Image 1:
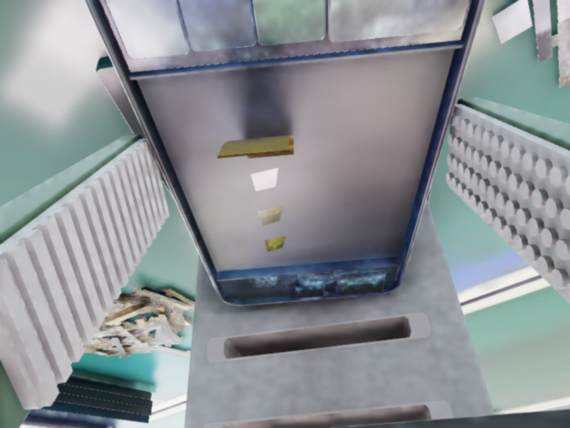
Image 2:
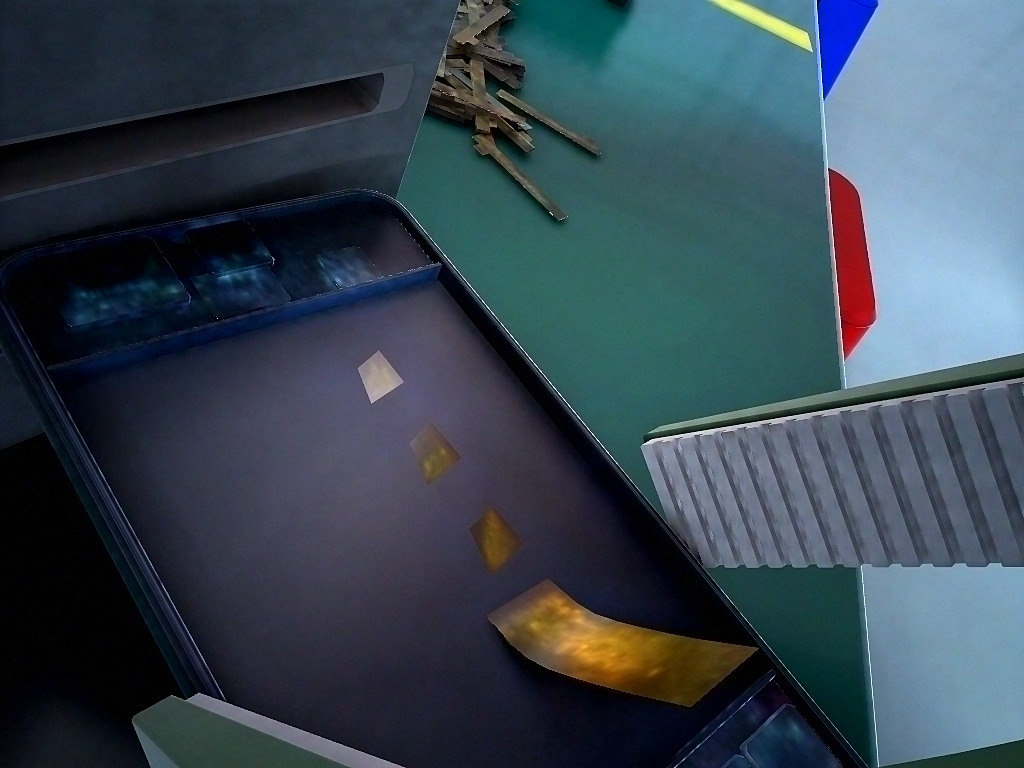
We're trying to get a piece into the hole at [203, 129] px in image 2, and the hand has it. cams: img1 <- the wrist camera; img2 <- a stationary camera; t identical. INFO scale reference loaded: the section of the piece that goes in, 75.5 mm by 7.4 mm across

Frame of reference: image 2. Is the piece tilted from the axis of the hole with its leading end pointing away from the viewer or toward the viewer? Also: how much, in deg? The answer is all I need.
4 deg away
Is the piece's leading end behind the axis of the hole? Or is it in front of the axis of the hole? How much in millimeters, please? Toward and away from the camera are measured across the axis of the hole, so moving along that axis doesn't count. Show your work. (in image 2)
Image 2: leading end at [205, 226], hole at [203, 129]
Image 1: leading end at [309, 293], hole at [314, 337]
Let g be the gap along the axis, d the offset away from image 2's camera, and s the offset to the right in image 2
s ≈ -10.8 mm
In image 2 it looks 11.8 mm out along the axis: 0.76 g + 0.65 d + 0.03 s = 11.8
In image 1 it looks 17.4 mm out along the axis: 0.37 g + 0.87 d - 0.32 s = 17.4
Solving: g = 3.5 mm, d = 14.5 mm
Answer: 14.5 mm behind
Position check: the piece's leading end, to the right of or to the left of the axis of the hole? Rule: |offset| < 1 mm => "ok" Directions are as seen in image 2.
left
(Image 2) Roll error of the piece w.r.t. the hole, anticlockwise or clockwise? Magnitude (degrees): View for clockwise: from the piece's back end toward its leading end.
0 deg
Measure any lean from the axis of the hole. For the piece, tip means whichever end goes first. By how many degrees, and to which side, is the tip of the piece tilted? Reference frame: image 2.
5° to the right
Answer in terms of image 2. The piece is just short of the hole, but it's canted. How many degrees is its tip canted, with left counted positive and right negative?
-5°
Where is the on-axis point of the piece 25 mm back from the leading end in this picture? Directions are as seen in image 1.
[307, 264]
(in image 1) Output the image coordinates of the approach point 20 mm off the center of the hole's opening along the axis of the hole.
[306, 318]
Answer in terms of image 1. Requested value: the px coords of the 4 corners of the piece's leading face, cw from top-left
[232, 292], [386, 279], [389, 295], [232, 307]
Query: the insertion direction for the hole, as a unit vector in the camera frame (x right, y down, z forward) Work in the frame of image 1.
[0.20, 0.58, 0.79]
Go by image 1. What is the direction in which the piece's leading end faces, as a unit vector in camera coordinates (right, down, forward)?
[0.08, 0.59, 0.80]
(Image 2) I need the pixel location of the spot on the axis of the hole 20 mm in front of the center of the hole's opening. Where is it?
[276, 207]
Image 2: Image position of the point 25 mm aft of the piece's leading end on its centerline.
[274, 326]
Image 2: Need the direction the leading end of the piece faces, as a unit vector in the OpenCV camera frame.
[-0.59, -0.73, 0.35]
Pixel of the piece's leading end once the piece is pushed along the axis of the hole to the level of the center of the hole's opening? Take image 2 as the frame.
[193, 212]
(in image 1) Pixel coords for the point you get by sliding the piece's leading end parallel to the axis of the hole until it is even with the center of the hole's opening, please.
[311, 297]
